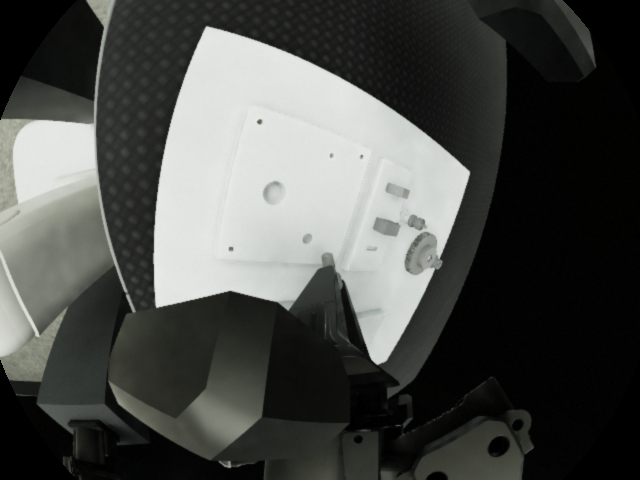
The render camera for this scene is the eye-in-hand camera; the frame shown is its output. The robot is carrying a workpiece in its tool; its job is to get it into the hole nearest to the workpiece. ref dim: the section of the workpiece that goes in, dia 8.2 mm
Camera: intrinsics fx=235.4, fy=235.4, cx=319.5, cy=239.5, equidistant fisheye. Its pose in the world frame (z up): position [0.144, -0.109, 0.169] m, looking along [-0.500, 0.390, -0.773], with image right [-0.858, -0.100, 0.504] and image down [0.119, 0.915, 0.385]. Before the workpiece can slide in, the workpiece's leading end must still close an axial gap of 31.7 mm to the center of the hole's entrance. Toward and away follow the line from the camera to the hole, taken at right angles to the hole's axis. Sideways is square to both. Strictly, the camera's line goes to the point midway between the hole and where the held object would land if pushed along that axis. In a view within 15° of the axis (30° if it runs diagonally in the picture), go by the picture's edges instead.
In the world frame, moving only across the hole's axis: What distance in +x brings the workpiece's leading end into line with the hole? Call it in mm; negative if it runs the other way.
-0.8
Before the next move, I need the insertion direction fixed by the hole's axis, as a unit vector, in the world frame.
[0.00, 0.00, -1.00]
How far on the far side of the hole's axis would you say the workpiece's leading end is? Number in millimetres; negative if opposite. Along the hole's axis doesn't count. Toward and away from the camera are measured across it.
-0.5
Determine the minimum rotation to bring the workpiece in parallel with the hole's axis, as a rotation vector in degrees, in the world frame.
[18, -22, 0]
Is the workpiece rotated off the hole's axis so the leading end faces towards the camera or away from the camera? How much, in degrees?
Can't tell exactly from this view: probably between 1° towards and 29° away. A closer look or another angle would help.
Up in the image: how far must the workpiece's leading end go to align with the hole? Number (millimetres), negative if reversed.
+0.7
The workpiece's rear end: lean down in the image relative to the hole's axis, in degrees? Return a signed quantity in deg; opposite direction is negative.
+27
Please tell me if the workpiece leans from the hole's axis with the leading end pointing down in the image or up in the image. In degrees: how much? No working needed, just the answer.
up, 27°
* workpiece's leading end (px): x=327, y=256
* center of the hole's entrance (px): x=307, y=238
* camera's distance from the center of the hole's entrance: 19.3 cm
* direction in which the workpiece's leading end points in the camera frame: [-0.11, -0.65, 0.75]
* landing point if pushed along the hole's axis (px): x=306, y=239
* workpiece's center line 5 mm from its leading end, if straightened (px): x=330, y=259
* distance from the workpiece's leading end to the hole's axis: 0.9 mm
